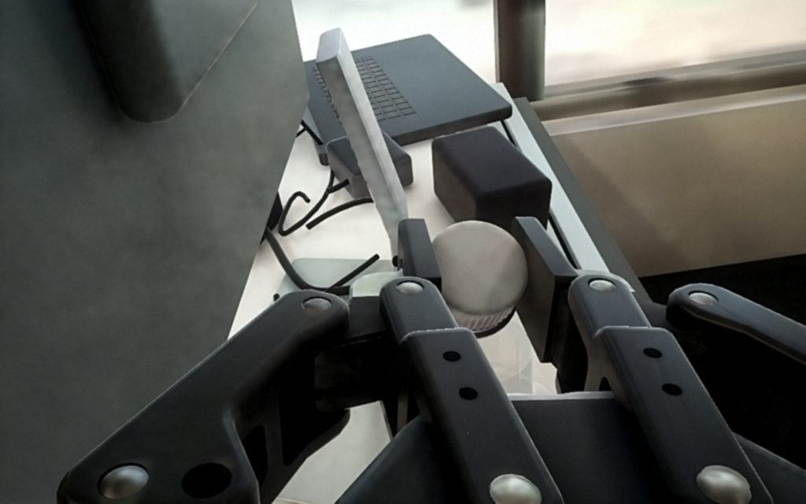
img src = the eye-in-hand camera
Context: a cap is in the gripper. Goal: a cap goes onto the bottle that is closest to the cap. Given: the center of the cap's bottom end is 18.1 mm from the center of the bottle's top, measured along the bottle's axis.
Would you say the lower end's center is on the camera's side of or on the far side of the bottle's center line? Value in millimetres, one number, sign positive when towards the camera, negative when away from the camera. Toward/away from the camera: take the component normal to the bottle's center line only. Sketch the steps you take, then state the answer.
Lower end at (466, 290), bottle at (482, 349)
Gap along the axis ≈ 18.1 mm
Pushed straight on, it lands at (470, 341)
Its miss has a component of 8.7 px away from the camera
Scale that way ≈ 2.49 px/mm
Offset = 8.7 / 2.49 = 3.5 mm
Answer: -3.5
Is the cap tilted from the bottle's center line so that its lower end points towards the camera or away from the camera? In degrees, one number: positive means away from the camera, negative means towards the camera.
+29
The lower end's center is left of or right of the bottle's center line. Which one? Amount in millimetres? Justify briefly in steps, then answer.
Lower end at (466, 290), bottle at (482, 349)
Gap along the axis ≈ 18.1 mm
Pushed straight on, it lands at (470, 341)
Its miss has a component of 11.6 px left
Scale that way ≈ 3.6 px/mm
Offset = 11.6 / 3.6 = 3.2 mm
Answer: 3.2 mm left
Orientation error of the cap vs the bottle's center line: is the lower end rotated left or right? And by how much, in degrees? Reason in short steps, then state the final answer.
Lower end at (466, 290)
10 mm back along its center line: (473, 275)
If it were straight, that would be at (464, 260)
The difference has a component of 8.0 px right
At about 3.95 px/mm, that's 8.0 / 3.95 = 2.0 mm
Its top leans asin(2.0 / 10) = 12° that way, so its lower end points left
Answer: 12° left
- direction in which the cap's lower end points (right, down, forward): [-0.08, 0.44, 0.90]
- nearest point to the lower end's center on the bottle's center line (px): (479, 298)
